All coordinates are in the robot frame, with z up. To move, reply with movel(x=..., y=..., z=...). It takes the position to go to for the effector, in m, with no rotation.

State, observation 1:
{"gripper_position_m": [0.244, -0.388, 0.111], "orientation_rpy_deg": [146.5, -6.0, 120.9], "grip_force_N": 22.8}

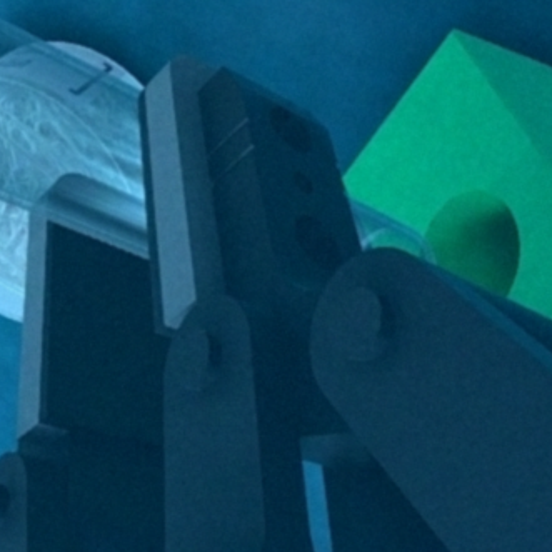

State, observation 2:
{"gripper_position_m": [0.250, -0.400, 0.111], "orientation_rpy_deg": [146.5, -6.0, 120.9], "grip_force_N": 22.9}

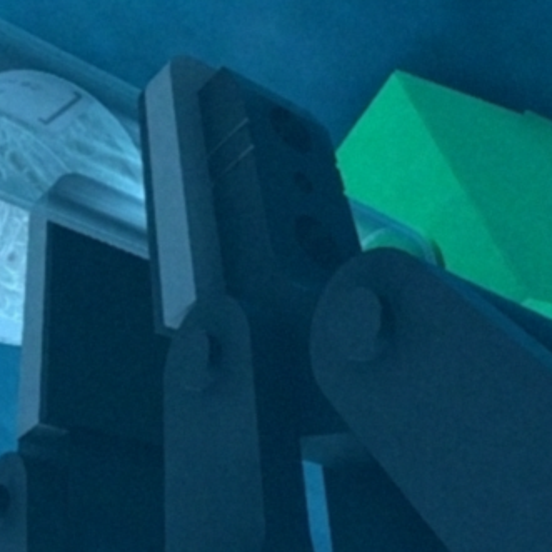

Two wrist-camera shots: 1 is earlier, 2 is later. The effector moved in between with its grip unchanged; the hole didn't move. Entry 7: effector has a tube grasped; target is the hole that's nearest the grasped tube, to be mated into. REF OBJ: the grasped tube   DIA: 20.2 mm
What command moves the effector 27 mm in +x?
movel(x=0.277, y=-0.400, z=0.111)
